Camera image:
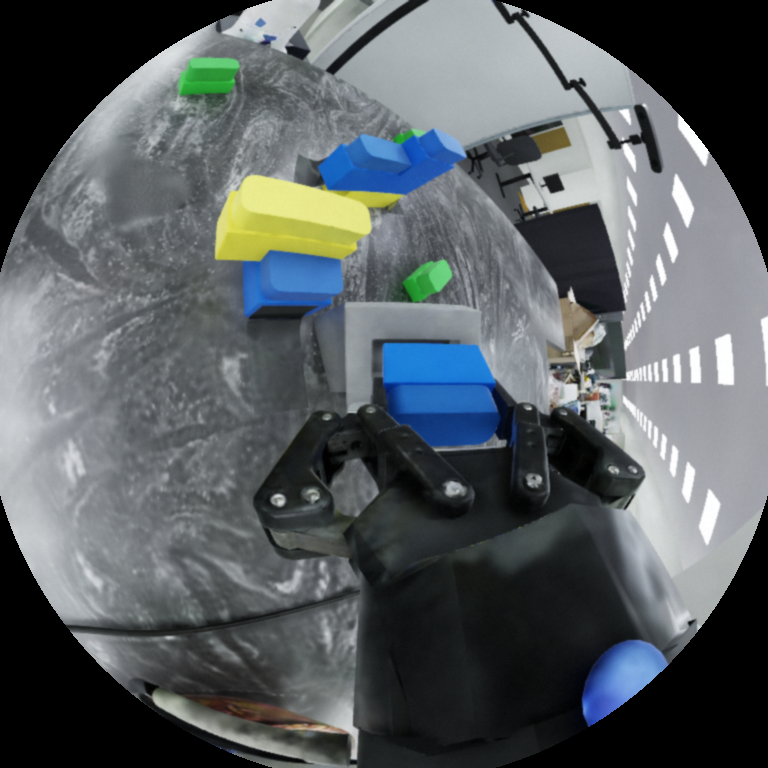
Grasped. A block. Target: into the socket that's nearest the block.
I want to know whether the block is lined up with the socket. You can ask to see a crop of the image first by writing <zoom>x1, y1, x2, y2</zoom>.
<zoom>330, 260, 520, 450</zoom>
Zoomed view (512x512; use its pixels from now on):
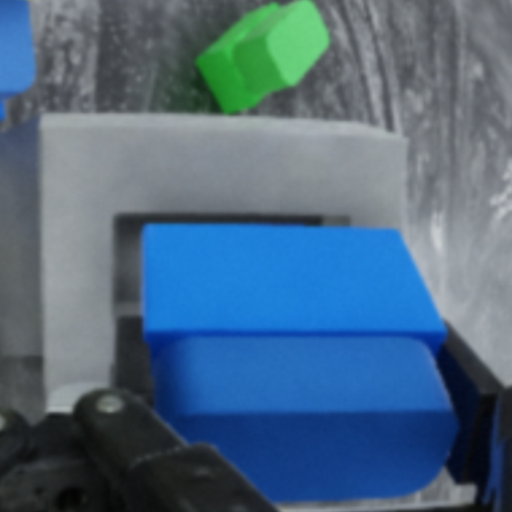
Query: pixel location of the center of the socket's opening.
(233, 272)
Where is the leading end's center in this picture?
(268, 277)
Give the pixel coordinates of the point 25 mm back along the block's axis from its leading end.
(284, 344)
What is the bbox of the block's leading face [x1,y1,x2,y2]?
[141, 222, 400, 325]
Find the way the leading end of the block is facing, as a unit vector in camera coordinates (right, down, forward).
[-0.01, -0.66, 0.75]
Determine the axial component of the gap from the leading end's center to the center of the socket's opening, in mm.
13
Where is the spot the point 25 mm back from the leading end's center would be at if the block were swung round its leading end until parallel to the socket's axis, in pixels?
(298, 313)
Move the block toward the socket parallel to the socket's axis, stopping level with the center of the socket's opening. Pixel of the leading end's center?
(255, 262)
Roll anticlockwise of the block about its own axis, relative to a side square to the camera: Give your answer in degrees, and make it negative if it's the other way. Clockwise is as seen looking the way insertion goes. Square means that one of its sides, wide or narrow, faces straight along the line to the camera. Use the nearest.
-17
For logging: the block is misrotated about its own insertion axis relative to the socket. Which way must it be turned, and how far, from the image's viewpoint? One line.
clockwise 2 degrees
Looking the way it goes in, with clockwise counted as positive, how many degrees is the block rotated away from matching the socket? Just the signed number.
-2
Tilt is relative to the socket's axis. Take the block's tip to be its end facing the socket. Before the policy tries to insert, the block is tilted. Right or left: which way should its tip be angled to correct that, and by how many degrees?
Left, 5 degrees
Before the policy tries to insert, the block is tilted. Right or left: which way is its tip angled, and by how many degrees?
Right, 5 degrees
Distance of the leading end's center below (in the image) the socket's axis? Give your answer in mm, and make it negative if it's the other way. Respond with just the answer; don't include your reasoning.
-3
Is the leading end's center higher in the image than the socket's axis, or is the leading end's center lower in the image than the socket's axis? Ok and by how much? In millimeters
3 mm higher
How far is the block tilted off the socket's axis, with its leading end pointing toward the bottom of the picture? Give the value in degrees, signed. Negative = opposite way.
-18
